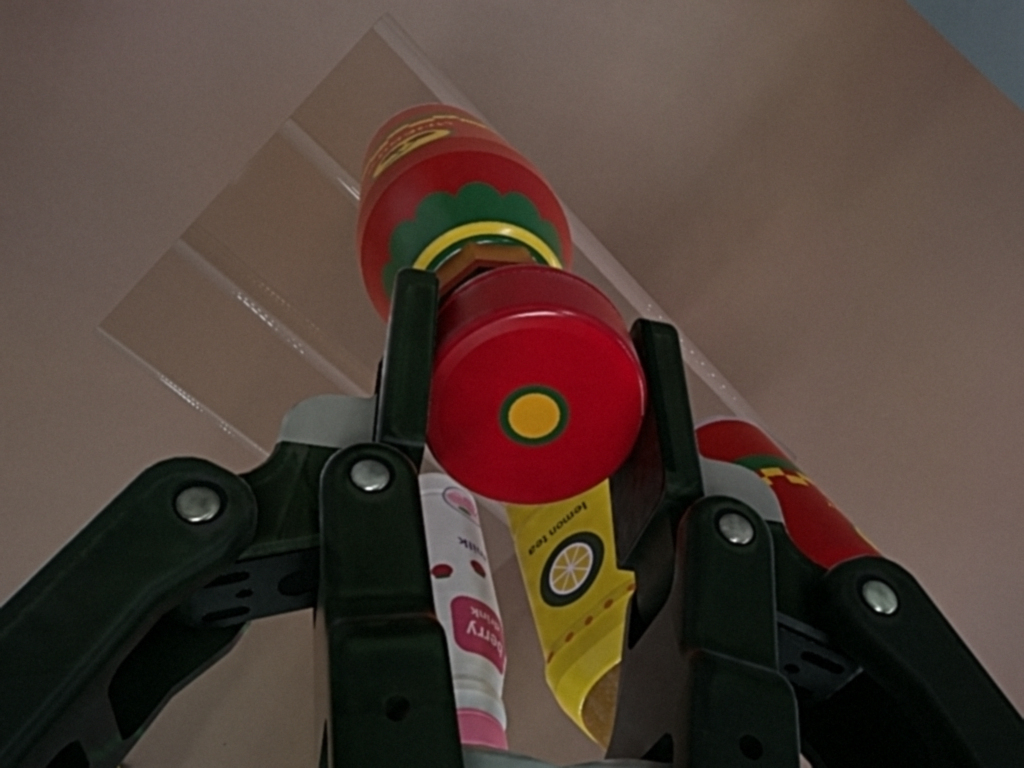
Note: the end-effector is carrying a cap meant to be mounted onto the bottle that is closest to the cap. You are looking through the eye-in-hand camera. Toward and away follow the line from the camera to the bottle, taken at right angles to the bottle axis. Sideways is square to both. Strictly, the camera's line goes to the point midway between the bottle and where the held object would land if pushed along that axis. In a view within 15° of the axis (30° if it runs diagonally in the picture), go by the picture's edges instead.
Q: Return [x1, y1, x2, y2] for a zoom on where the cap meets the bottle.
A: [360, 140, 700, 480]
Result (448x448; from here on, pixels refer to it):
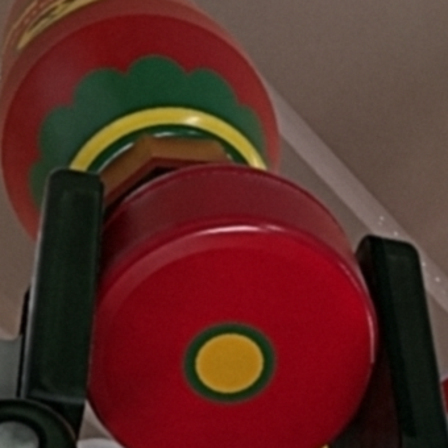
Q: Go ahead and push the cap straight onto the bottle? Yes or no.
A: No. Swing the cap's rear end 7 degrees to the right, pivoting on its leading end. Shift the cap 2.5 mm to the left and 1.4 mm further from the camera. Then slide it straight on.
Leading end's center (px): (218, 291)
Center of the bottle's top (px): (182, 252)
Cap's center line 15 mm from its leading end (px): (227, 346)
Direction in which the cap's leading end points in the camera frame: [-0.05, -0.46, 0.88]
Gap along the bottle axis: 22.0 mm
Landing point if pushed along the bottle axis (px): (193, 237)
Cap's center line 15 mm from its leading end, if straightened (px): (239, 337)
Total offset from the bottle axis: 2.9 mm
